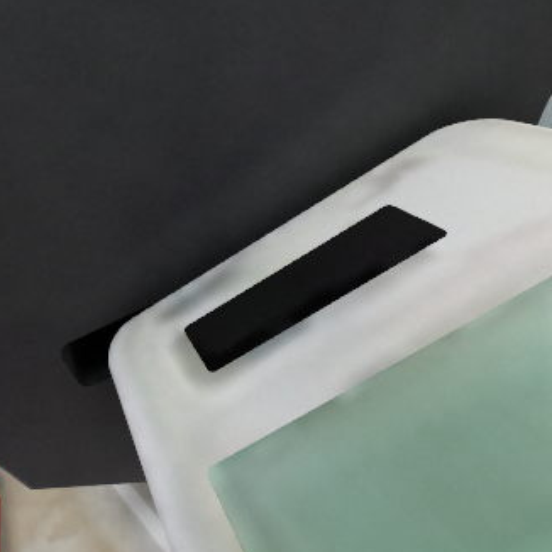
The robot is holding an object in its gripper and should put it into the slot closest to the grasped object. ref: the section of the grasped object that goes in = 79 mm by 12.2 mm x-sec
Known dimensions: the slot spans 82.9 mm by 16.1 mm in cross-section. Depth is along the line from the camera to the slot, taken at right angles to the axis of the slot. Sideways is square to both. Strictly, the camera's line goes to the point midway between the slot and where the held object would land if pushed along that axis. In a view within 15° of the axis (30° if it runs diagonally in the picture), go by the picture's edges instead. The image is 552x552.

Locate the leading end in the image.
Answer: x=275, y=247

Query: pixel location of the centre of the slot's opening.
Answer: x=245, y=290

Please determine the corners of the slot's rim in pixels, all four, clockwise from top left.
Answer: x=54, y=348, x=421, y=182, x=403, y=242, x=83, y=390

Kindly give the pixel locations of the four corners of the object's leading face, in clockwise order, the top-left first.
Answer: x=109, y=327, x=448, y=116, x=440, y=169, x=134, y=355

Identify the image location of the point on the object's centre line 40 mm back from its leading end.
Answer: x=502, y=432

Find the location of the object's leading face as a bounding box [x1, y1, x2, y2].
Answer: [109, 116, 448, 355]

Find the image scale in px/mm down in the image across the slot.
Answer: 4.7

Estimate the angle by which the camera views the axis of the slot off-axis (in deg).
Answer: 52.5 degrees

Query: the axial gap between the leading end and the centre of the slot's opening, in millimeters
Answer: 1 mm

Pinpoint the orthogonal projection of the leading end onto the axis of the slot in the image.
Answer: x=248, y=293

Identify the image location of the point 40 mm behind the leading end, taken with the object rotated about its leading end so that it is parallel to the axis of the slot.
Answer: x=508, y=428

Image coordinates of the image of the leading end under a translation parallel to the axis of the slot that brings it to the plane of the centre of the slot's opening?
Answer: x=271, y=245

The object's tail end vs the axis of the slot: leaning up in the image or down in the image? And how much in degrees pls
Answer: Down, 0.9 degrees

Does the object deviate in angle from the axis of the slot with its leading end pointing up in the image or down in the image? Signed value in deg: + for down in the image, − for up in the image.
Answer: -0.9

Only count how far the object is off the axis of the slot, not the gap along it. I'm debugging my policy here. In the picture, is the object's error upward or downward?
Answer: Upward

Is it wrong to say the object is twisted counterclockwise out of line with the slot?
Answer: No

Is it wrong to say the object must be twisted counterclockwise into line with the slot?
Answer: Yes

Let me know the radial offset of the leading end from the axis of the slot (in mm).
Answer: 11 mm
